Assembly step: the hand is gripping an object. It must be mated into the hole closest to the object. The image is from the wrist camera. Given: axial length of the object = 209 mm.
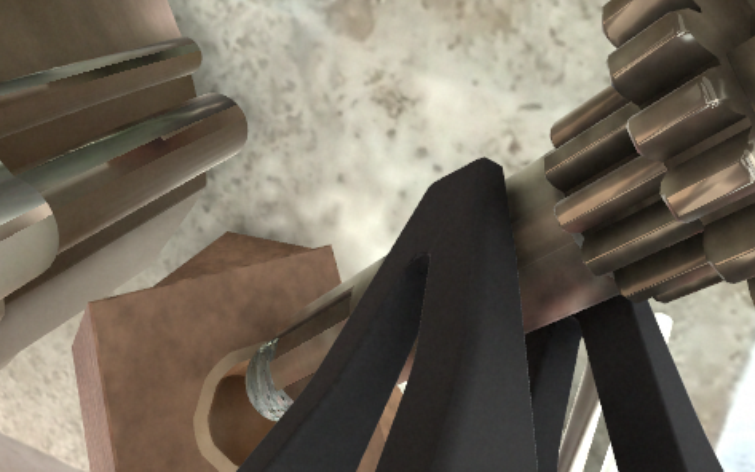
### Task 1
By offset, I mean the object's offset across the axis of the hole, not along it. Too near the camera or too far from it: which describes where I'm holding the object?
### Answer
Too far from it.

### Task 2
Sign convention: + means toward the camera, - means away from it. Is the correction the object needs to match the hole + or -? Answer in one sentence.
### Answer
The correction is +.

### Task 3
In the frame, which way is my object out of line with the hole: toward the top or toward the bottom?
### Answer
top

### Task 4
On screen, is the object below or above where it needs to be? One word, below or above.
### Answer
above

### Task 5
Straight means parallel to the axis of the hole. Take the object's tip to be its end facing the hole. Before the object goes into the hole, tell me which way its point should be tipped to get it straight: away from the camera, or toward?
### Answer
Away

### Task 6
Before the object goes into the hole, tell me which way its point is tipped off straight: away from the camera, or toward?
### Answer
Toward
